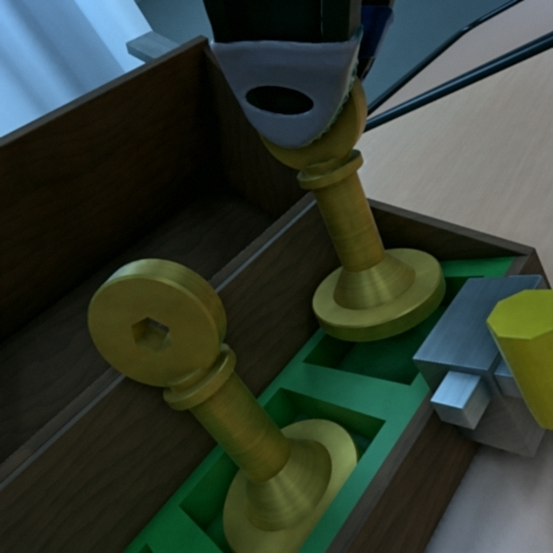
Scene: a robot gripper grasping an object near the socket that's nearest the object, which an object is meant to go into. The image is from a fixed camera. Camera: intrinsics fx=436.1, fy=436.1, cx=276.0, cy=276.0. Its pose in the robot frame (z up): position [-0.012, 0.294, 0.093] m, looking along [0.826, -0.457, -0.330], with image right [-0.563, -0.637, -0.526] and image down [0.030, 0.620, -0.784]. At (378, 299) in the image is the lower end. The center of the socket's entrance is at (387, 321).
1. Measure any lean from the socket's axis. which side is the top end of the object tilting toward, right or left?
right
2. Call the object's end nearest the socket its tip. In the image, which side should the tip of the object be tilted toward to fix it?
Right
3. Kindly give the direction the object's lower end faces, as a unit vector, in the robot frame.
[0.15, 0.06, -0.99]
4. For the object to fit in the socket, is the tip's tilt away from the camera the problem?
Yes
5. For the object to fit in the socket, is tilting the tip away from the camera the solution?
No
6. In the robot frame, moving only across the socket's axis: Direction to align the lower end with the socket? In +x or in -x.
-x
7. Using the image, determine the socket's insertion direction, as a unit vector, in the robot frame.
[0.00, 0.00, -1.00]
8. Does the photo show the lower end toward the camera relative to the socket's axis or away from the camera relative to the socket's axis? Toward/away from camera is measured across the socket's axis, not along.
Away
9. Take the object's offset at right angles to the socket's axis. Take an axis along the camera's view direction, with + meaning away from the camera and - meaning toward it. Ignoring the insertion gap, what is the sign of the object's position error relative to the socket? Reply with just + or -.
+
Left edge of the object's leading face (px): (319, 323)
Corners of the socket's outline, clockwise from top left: (372, 279), (485, 275), (410, 386), (301, 362)
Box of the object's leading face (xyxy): [318, 262, 446, 342]
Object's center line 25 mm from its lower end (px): (352, 229)
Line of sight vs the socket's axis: 58°
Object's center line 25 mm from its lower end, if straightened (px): (340, 233)
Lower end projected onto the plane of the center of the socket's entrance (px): (387, 313)
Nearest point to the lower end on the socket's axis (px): (379, 307)
